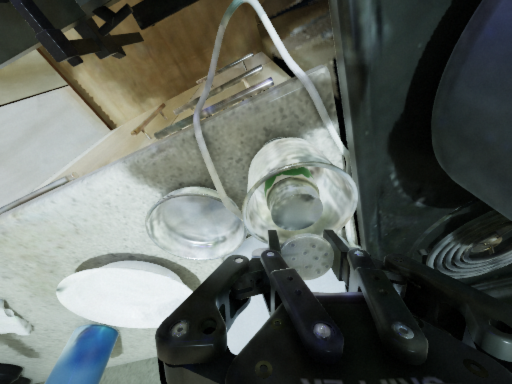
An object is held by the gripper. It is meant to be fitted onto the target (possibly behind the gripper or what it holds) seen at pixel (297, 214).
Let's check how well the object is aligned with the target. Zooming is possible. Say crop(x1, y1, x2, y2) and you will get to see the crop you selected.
crop(230, 130, 370, 270)
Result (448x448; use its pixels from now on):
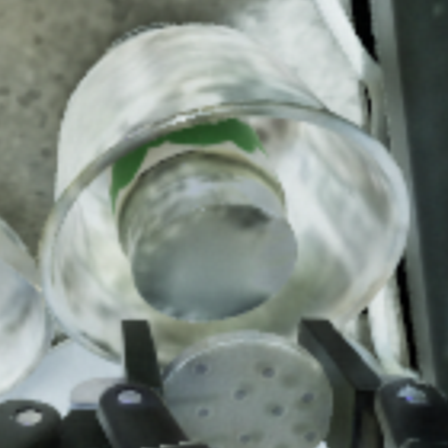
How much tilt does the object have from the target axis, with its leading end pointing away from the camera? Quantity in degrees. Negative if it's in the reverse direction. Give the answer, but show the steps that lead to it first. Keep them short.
Leading end at (239, 401)
10 mm back along its center line: (248, 433)
If it were straight, that would be at (251, 442)
The difference has a component of 7.1 px toward the camera
At about 2.54 px/mm, that's 7.1 / 2.54 = 2.8 mm
Its rear end leans asin(2.8 / 10) = 16° that way, so its leading end points away from the camera
Answer: 16
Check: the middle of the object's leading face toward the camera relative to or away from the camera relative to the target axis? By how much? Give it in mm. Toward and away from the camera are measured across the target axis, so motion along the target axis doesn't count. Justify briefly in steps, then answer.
Leading end at (239, 401), target at (215, 268)
Gap along the axis ≈ 28.4 mm
Pushed straight on, it lands at (211, 306)
Its miss has a component of 35.3 px away from the camera
Scale that way ≈ 2.69 px/mm
Offset = 35.3 / 2.69 = 13.1 mm
Answer: away, 13.1 mm
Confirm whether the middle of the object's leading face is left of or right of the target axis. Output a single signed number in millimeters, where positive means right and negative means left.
-3.6
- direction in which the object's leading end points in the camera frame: [0.03, -0.39, 0.92]
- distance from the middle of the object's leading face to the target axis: 13.6 mm
